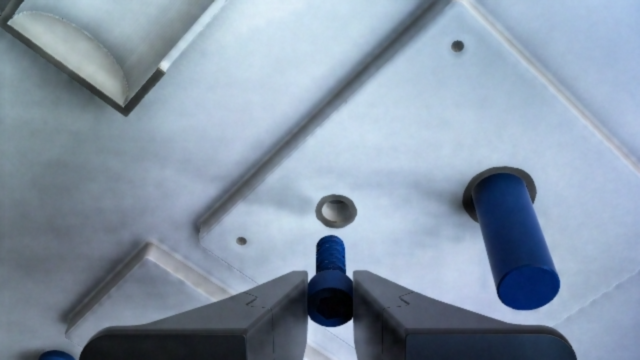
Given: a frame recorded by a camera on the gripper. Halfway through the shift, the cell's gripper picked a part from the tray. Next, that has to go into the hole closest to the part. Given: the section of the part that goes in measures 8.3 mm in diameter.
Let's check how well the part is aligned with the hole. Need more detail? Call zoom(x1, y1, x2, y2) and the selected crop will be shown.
zoom(230, 170, 420, 360)
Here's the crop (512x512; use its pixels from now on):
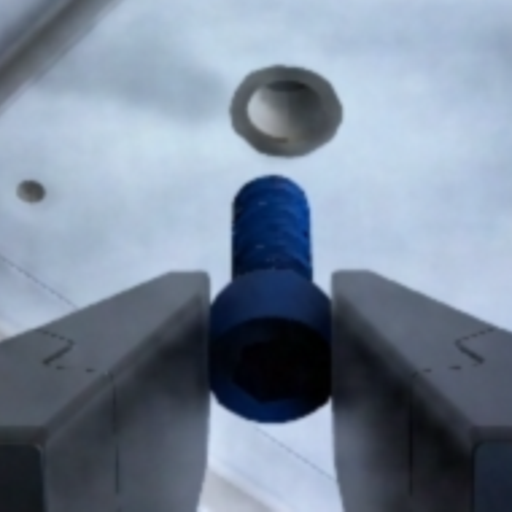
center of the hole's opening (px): [286, 112]
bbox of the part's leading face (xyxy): [232, 175, 309, 240]
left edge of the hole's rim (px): [246, 112]
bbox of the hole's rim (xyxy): [247, 80, 325, 143]
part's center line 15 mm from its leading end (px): [271, 289]
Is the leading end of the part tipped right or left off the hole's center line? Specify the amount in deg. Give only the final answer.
0 degrees
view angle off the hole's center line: 37 degrees
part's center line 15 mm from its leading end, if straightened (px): [270, 303]
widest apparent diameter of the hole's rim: 78 px
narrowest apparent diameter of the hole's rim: 62 px
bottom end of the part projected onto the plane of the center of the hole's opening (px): [271, 115]
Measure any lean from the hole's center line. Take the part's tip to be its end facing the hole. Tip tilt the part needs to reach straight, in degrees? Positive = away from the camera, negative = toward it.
-7°
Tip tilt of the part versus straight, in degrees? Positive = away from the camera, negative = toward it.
+7°
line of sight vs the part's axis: 33 degrees
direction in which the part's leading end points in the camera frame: [0.01, -0.46, 0.89]
